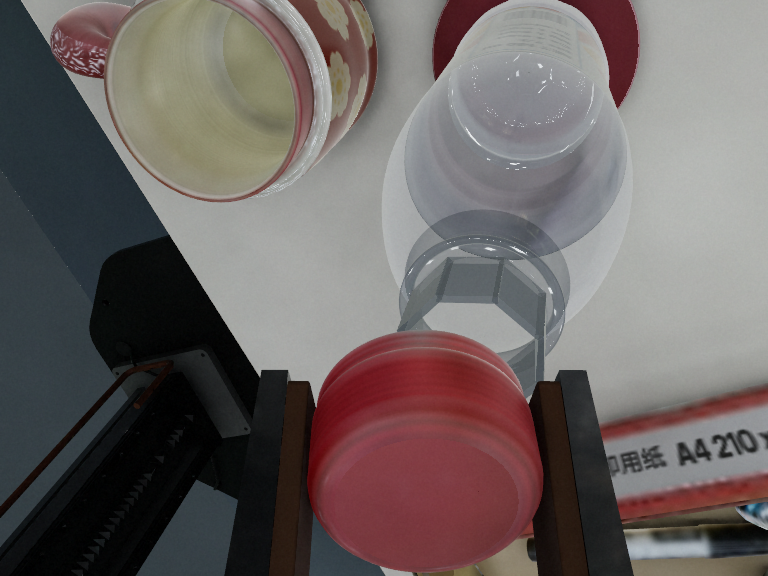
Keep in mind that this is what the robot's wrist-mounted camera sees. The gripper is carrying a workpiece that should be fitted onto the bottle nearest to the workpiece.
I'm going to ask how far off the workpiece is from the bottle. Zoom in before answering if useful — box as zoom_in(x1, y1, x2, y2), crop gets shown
zoom_in(250, 146, 680, 576)
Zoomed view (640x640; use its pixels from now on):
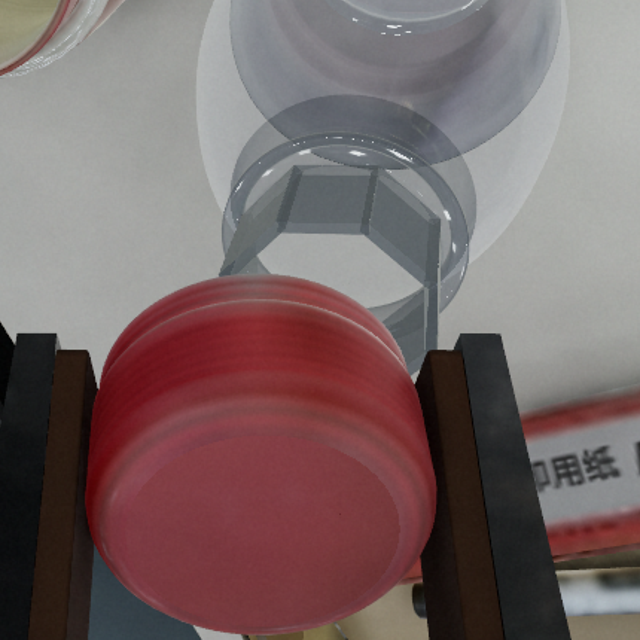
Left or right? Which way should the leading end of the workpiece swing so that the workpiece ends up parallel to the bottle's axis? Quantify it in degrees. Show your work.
Leading end at [253, 398]
10 mm back along its center line: [257, 469]
If it were straight, that would be at [234, 466]
The difference has a component of 23.3 px right
At about 10.63 px/mm, that's 23.3 / 10.63 = 2.2 mm
Its back end leans asin(2.2 / 10) = 13° that way, so its leading end points left
Answer: 13 degrees right
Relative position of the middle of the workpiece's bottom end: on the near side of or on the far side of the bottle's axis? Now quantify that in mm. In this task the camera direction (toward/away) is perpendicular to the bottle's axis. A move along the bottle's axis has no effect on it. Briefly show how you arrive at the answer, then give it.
Leading end at [253, 398], bottle at [326, 316]
Gap along the axis ≈ 17.6 mm
Pushed straight on, it lands at [281, 301]
Its miss has a component of 3.1 px to the near side
Scale that way ≈ 6.88 px/mm
Offset = 3.1 / 6.88 = 0.5 mm
Answer: 0.5 mm to the near side
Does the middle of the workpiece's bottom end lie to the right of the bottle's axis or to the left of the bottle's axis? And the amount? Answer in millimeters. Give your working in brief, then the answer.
Leading end at [253, 398], bottle at [326, 316]
Gap along the axis ≈ 17.6 mm
Pushed straight on, it lands at [281, 301]
Its miss has a component of 47.8 px left
Scale that way ≈ 8.58 px/mm
Offset = 47.8 / 8.58 = 5.6 mm
Answer: 5.6 mm left
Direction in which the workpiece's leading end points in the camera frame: [0.01, -0.51, 0.86]
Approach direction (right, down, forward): [0.23, -0.49, 0.84]
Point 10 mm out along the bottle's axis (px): [315, 369]
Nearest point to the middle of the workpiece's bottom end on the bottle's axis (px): [305, 415]
